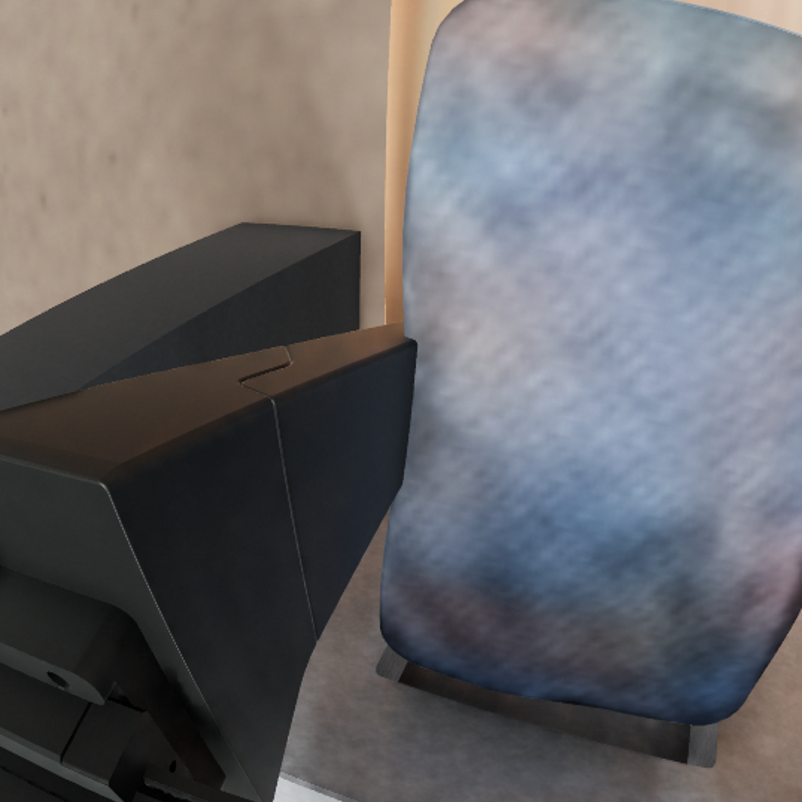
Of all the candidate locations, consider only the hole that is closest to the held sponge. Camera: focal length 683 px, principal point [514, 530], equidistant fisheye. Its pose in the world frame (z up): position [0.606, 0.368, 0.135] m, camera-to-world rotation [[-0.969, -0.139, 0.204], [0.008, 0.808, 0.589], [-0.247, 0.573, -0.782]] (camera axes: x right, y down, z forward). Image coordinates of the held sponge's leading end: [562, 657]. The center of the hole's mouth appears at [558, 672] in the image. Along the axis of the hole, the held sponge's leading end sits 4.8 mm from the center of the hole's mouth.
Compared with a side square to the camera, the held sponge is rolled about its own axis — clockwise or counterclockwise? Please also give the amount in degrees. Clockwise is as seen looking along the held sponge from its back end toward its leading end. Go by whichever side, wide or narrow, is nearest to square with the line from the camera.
4.9 degrees counterclockwise

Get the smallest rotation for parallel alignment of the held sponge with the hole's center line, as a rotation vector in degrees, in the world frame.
[-3, 0, -1]

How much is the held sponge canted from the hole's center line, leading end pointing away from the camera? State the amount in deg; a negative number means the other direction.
-2.8

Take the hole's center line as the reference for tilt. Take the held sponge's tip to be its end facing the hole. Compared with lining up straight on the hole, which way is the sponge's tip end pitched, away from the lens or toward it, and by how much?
Toward the lens, 2.8°

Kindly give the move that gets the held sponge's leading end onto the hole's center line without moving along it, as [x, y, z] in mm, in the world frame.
[-0.1, 0.0, -0.1]

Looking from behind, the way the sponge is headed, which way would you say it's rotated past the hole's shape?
Counterclockwise.

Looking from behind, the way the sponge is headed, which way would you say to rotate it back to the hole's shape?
Clockwise.

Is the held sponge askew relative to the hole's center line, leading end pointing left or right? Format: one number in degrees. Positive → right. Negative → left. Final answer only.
0.7

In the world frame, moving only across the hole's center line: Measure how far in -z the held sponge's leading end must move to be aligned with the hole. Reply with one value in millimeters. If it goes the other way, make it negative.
0

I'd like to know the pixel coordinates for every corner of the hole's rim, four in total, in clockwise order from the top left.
[421, 581], [721, 665], [715, 772], [371, 674]

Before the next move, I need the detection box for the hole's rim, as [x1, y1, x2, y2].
[371, 581, 721, 772]

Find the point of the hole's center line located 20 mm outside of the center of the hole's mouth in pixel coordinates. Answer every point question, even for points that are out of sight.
[579, 601]

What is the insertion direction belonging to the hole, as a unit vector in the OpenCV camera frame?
[-0.14, 0.78, 0.61]

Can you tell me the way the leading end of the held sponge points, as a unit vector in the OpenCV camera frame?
[-0.15, 0.81, 0.57]

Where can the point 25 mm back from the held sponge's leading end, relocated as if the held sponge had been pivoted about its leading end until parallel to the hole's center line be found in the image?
[590, 560]

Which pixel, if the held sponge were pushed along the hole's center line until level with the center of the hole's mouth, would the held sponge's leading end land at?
[557, 673]
